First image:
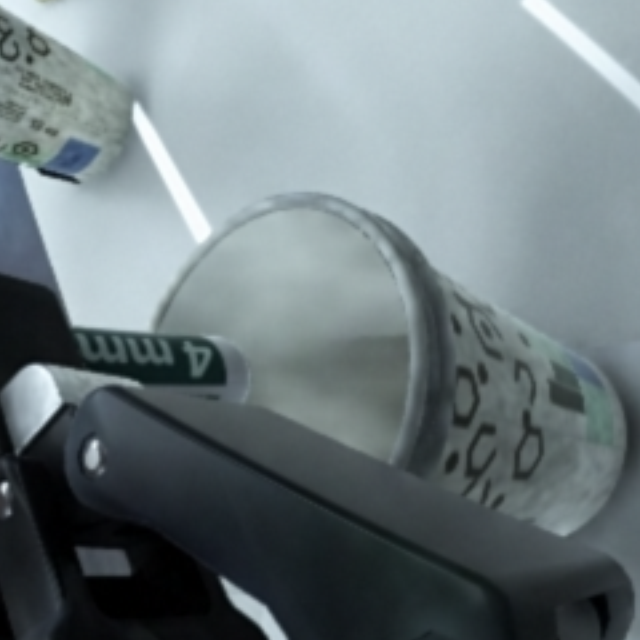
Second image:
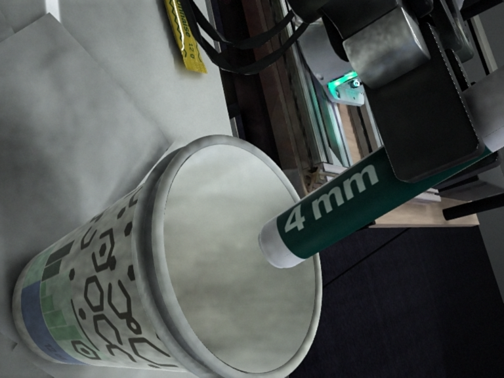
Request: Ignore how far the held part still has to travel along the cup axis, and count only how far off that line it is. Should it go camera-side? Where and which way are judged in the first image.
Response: Yes.
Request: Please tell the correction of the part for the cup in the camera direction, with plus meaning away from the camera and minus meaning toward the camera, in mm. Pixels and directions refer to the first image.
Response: -1 mm
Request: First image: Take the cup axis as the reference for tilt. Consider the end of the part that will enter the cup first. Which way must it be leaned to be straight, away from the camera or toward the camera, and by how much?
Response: Toward the camera, 11°
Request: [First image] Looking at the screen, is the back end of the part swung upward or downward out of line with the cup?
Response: downward
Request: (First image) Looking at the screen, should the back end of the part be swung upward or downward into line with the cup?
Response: upward
